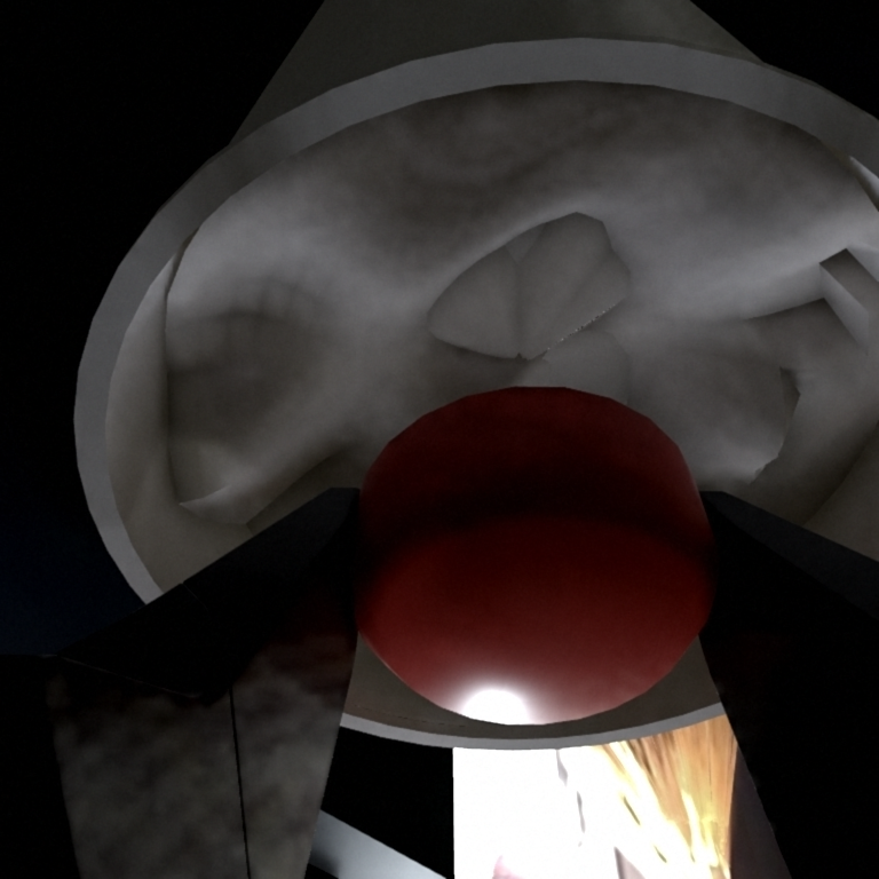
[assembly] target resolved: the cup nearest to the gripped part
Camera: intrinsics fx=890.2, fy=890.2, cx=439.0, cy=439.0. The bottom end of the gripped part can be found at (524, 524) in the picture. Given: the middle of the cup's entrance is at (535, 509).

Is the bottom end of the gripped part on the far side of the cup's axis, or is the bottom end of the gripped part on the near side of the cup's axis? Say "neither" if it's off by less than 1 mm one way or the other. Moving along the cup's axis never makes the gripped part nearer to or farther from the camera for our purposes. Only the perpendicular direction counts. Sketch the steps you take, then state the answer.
Leading end at (524, 524), cup at (535, 509)
Gap along the axis ≈ 2.2 mm
Pushed straight in, it lands at (523, 512)
Its miss has a component of 1.3 px to the far side
Scale that way ≈ 5.67 px/mm
Offset = 1.3 / 5.67 = 0.2 mm
So: neither

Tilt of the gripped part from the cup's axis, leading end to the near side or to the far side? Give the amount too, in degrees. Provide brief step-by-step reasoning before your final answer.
If it were straight, the gripped part would be seen about 46° from end-on
It's seen about 44° from end-on
Its tail end leans 46 - 44 = 2° to the near side, so its leading end points to the far side
So: 2° to the far side
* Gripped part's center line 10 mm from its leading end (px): (531, 585)
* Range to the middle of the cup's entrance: 11.3 cm
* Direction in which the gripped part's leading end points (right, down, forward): [0.00, -0.62, 0.78]
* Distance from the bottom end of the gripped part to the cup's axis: 1.5 mm
